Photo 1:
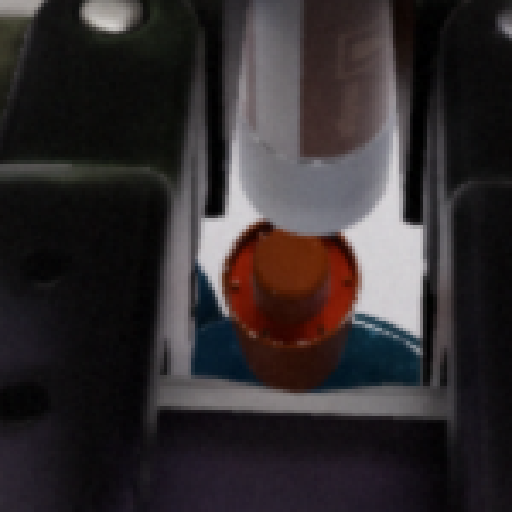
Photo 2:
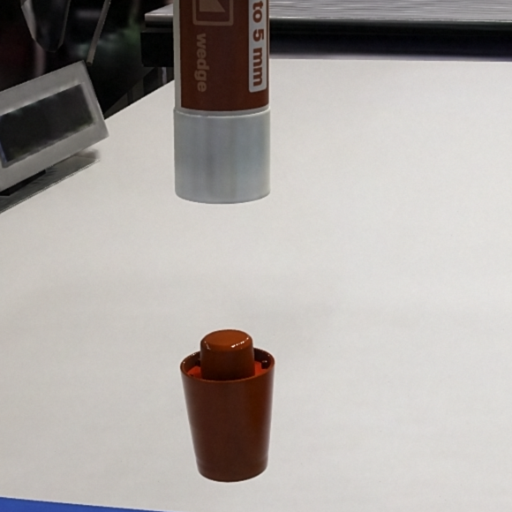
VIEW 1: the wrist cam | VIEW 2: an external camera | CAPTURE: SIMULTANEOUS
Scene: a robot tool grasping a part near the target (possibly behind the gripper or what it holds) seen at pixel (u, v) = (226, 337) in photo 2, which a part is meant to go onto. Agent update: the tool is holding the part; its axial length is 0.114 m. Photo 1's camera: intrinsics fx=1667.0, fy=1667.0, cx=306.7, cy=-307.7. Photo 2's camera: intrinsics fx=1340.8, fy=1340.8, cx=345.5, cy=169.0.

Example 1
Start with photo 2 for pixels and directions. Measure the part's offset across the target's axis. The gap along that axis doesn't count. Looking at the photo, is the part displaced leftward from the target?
No
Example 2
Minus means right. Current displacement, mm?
-0.6 mm
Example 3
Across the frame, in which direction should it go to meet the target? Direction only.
left
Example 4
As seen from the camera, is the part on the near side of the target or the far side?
near
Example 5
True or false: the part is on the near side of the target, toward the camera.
True
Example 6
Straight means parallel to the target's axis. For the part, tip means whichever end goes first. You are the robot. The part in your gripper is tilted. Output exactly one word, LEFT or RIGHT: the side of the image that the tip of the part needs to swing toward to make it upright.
RIGHT
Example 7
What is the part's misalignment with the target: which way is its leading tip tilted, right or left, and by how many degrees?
Left, 2 degrees
